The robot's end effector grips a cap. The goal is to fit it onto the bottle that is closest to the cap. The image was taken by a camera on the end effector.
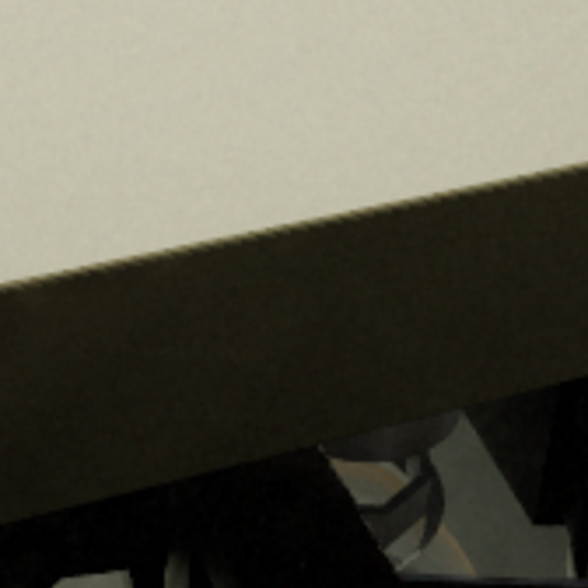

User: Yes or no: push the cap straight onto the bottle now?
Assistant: No. Swing the cap's tail end 4 degrees toward the viewer, pivoting on its lower end. Shift the cap 5.2 mm toward the viewer. Then slide it straight on.
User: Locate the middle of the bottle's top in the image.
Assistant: (345, 446)
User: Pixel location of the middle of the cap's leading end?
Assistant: (352, 384)
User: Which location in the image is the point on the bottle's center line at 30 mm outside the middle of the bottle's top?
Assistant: (374, 272)
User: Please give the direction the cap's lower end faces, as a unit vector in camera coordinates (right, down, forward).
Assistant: [0.00, 0.83, 0.56]
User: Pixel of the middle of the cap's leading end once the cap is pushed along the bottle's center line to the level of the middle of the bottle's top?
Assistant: (347, 415)
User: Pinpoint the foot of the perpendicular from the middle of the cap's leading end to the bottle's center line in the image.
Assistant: (350, 414)
